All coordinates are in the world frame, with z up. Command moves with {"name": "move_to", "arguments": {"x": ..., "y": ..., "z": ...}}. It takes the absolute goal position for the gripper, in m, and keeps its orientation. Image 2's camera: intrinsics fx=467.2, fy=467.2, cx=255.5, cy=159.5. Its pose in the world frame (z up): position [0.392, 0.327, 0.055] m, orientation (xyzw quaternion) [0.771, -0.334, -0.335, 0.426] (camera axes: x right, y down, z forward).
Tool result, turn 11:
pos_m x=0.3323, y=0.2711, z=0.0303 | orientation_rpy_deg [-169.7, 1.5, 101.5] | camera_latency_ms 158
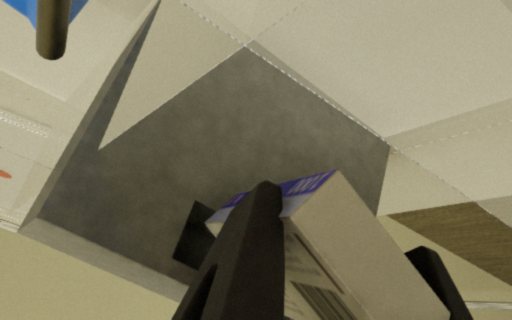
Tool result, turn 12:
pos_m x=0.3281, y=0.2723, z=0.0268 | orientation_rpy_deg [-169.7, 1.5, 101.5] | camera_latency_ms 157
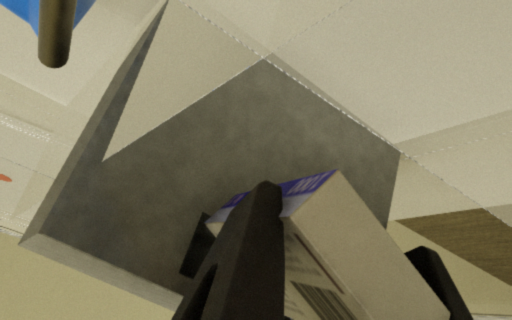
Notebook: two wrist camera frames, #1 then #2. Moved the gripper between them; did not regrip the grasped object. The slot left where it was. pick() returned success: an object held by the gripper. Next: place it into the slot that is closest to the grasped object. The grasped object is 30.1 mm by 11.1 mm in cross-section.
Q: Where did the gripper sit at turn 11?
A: x=0.3323, y=0.2711, z=0.0303
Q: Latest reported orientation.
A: [-169.7, 1.5, 101.5]
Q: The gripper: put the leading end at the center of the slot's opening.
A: {"name": "move_to", "arguments": {"x": 0.3237, "y": 0.2713, "z": 0.0304}}
